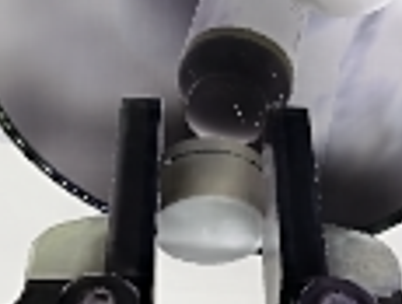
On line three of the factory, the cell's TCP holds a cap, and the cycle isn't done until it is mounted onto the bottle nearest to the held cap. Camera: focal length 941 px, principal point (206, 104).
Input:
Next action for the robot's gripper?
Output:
Swing the cap's tail end 12.2° left, pivoting on its leading end. Shift the cap 0.16 cm away from the camera. Then push it straight on.
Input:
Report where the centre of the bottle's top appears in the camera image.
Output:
(224, 118)
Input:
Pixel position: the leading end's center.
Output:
(209, 173)
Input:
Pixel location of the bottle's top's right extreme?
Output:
(263, 129)
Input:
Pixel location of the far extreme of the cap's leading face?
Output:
(199, 208)
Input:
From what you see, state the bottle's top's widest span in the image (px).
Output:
80 px
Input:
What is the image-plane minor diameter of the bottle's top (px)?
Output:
55 px
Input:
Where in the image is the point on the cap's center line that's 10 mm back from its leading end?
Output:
(209, 217)
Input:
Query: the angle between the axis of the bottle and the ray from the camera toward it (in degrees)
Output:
47.0°
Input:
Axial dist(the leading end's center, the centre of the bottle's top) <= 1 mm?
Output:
no
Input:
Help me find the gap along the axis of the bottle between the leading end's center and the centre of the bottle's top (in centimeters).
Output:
1.61 cm
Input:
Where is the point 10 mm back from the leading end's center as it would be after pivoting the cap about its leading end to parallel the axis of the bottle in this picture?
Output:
(197, 215)
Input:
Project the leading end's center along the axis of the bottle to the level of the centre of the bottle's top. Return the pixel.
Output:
(225, 113)
